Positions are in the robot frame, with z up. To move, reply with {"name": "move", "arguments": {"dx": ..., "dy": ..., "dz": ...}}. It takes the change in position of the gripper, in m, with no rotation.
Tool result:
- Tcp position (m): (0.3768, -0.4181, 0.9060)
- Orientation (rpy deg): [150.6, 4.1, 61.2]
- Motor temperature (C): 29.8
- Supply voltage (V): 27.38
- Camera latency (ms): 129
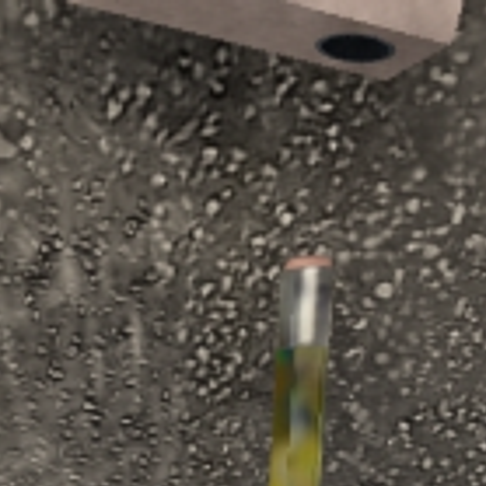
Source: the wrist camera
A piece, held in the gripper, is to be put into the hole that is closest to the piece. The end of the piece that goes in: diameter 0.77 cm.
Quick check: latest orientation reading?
[150.6, 4.1, 61.2]
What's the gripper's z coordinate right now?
0.9060
